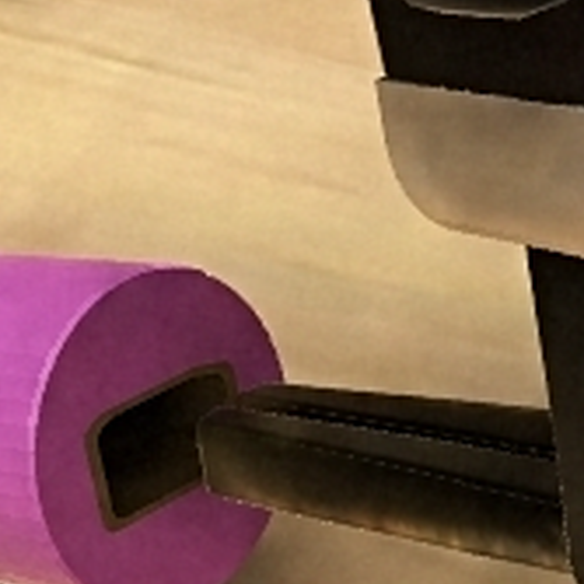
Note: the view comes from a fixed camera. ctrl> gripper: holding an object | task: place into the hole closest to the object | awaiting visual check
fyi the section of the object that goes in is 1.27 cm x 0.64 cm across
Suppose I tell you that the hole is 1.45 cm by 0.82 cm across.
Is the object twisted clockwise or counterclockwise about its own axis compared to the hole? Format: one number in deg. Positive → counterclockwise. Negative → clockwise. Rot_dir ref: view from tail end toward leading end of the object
-2

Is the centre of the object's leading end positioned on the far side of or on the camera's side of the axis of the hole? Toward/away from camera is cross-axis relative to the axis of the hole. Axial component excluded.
camera's side

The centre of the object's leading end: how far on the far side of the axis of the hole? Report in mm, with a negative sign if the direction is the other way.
-2.1

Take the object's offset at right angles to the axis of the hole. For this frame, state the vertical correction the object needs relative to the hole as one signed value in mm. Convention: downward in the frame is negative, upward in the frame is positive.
-1.2 mm
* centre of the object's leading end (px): (230, 434)
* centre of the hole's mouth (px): (169, 441)
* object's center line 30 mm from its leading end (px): (543, 481)
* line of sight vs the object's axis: 46°
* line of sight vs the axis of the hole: 44°
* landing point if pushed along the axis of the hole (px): (152, 423)
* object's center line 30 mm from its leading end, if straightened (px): (541, 477)
